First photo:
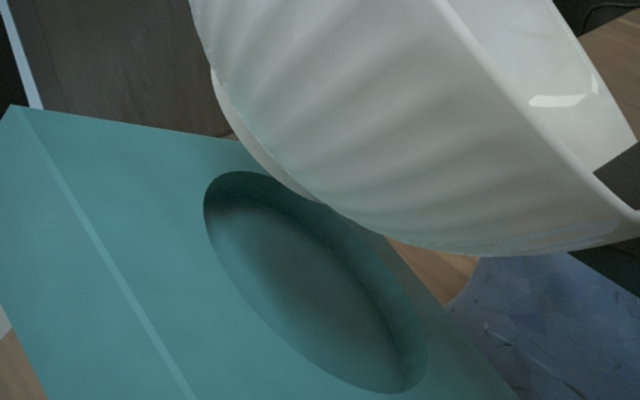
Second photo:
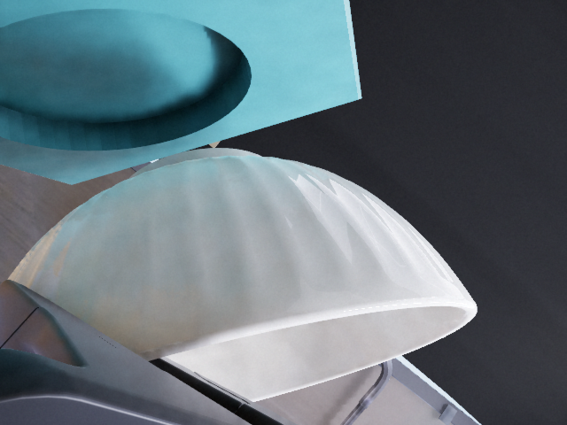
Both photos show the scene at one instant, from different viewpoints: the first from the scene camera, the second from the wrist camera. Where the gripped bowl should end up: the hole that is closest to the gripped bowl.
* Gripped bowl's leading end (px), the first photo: (291, 117)
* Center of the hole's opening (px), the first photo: (322, 270)
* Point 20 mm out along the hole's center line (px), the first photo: (369, 222)
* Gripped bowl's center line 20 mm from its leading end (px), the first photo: (343, 74)
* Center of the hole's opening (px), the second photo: (116, 98)
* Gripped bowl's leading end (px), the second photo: (201, 195)
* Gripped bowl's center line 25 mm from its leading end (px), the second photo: (214, 260)
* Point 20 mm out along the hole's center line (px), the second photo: (127, 163)
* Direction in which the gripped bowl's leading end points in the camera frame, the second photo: [-0.24, -0.87, 0.42]
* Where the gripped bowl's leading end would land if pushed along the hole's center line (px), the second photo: (189, 130)
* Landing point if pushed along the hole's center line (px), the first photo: (240, 179)
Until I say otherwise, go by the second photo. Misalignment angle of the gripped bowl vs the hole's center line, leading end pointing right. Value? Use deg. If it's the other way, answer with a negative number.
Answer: 1
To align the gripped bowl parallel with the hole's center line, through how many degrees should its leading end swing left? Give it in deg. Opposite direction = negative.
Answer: 1
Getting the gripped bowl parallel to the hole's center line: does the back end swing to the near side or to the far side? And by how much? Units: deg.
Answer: 15° to the far side
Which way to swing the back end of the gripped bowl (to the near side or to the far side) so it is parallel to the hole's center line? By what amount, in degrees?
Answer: 15° to the far side
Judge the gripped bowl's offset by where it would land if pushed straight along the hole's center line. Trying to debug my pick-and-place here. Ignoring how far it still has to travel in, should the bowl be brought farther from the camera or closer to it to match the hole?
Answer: Closer
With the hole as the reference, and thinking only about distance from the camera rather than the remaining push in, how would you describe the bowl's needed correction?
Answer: Closer to the camera
